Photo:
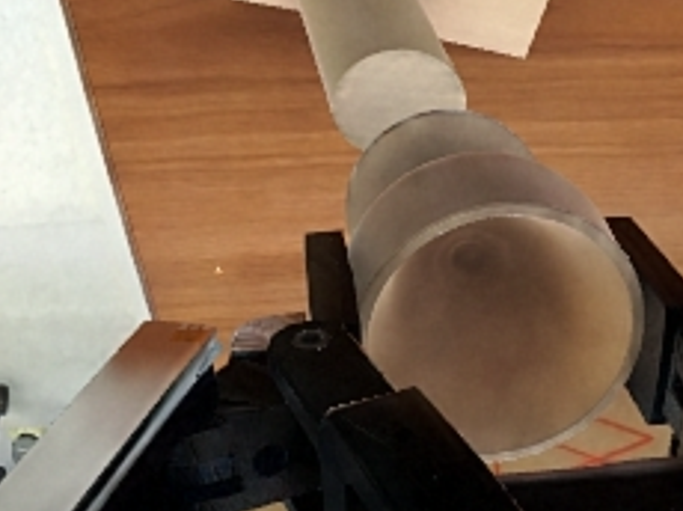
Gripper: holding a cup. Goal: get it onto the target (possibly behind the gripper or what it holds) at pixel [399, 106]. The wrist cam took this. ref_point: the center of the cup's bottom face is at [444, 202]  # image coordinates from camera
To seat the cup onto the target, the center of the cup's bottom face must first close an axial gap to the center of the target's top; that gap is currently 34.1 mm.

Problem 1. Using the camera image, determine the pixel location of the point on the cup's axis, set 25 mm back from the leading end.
[465, 253]

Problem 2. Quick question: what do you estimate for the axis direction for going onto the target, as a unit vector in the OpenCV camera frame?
[0.01, -0.73, 0.69]

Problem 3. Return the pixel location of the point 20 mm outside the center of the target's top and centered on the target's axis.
[404, 159]

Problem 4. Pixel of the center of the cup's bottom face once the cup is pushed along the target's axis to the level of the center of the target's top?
[431, 107]

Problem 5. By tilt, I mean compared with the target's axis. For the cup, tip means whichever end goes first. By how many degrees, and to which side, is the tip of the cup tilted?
6° to the left

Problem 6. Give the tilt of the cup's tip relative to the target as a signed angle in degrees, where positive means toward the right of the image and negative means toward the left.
-6°

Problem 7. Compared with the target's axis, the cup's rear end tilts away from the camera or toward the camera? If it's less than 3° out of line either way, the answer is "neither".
toward
